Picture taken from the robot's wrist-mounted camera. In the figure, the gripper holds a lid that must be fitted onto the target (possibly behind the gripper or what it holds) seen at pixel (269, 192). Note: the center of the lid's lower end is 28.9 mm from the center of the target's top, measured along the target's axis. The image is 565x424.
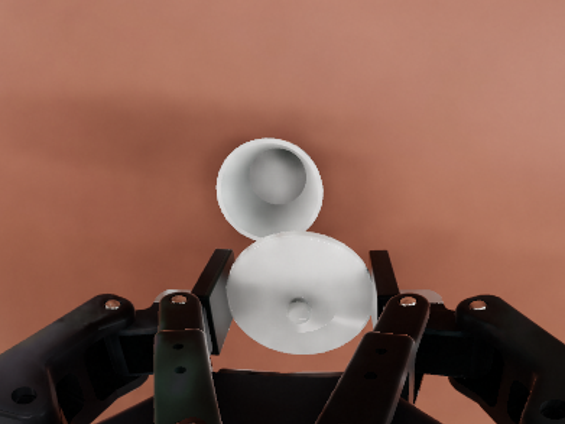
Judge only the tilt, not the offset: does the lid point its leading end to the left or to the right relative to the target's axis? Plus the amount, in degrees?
3° left
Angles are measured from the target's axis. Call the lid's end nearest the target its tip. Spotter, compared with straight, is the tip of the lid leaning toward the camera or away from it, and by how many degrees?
Toward the camera, 8°
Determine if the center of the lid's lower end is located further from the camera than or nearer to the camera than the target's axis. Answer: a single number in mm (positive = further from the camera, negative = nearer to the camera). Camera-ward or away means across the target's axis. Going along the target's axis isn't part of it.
25
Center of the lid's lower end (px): x=300, y=294
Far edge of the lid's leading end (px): x=283, y=345
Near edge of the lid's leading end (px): x=320, y=232
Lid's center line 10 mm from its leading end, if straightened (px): x=298, y=307
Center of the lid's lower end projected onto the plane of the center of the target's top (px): x=304, y=263
